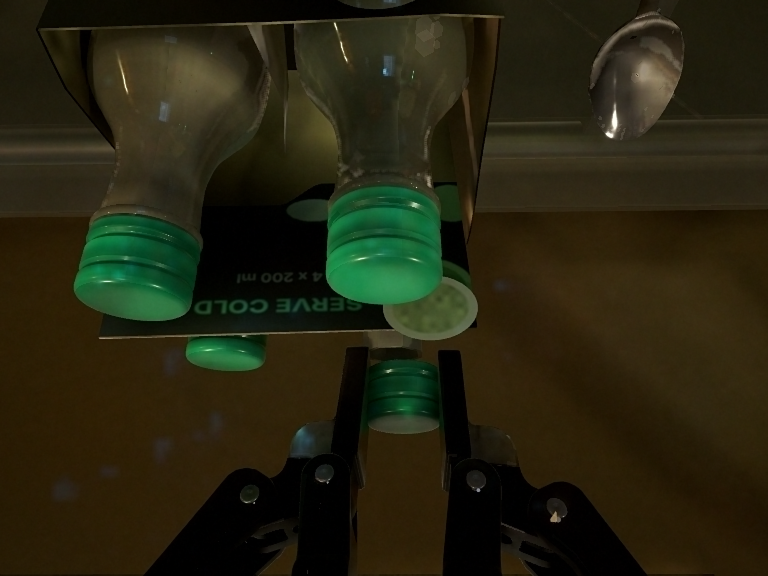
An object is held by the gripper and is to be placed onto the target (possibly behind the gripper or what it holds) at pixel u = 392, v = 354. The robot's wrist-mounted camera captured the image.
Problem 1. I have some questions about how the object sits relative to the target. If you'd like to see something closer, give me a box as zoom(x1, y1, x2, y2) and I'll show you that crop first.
zoom(330, 310, 490, 470)
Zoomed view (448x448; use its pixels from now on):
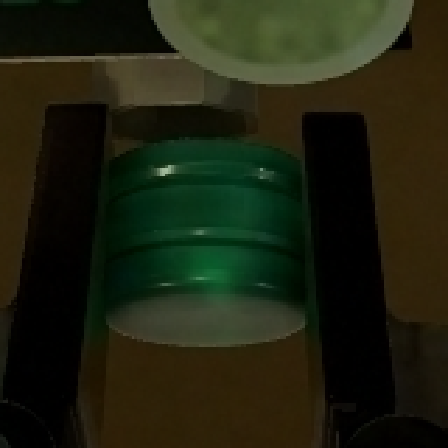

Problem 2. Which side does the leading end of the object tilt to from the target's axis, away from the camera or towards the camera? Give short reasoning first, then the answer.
If it were straight, the object would be seen about 76° from end-on
It's seen about 69° from end-on
Its back end leans 76 - 69 = 7° towards the camera, so its leading end points away from the camera
So: Away

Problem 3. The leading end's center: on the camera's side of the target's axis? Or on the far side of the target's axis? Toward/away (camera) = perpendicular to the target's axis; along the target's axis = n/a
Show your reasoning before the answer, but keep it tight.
Leading end at [205, 176], target at [175, 125]
Gap along the axis ≈ 5.1 mm
Pushed straight on, it lands at [204, 135]
Its miss has a component of 9.8 px away from the camera
Scale that way ≈ 2.37 px/mm
Offset = 9.8 / 2.37 = 4.1 mm
So: Far side

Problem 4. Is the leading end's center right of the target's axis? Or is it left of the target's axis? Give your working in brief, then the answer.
Leading end at [205, 176], target at [175, 125]
Gap along the axis ≈ 5.1 mm
Pushed straight on, it lands at [204, 135]
Its miss has a component of 28.9 px right
Scale that way ≈ 8.41 px/mm
Offset = 28.9 / 8.41 = 3.4 mm
So: Right
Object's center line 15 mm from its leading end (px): [204, 302]
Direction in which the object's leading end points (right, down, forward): [0.03, -0.85, 0.52]
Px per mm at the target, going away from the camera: 2.4
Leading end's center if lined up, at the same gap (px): [176, 168]
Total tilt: 7°
